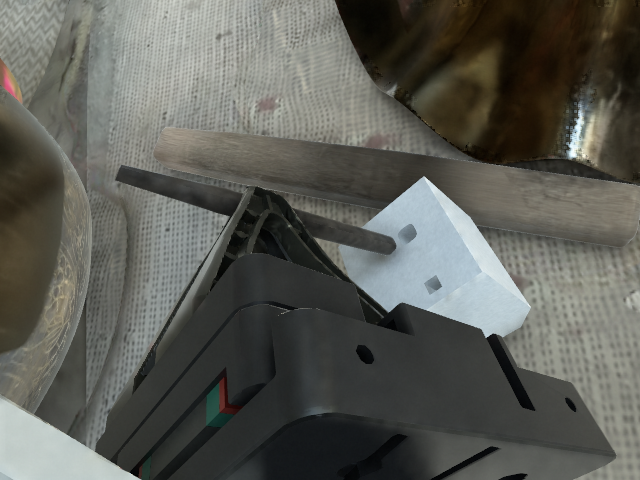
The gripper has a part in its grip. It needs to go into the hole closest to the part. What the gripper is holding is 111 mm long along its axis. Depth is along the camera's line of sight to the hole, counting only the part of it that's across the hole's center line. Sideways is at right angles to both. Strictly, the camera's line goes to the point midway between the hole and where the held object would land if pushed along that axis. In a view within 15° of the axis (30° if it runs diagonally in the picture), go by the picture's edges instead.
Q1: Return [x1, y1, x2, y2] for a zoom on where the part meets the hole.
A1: [340, 210, 440, 310]
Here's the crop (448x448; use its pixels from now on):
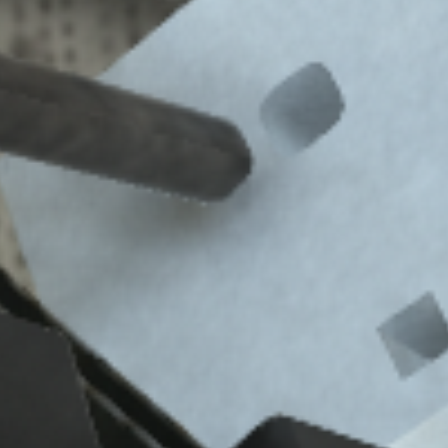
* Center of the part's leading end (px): [226, 164]
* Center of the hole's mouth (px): [301, 109]
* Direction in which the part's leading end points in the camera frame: [0.76, 0.19, 0.62]
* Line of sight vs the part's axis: 43.0 degrees
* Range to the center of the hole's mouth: 19.5 cm
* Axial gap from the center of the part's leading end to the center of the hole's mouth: 3.3 mm
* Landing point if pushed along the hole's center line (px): [246, 177]
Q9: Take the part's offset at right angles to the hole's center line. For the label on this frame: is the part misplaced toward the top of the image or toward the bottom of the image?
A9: Bottom
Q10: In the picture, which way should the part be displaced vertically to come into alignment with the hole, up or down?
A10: Up
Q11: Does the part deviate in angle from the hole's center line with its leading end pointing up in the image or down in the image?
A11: Up
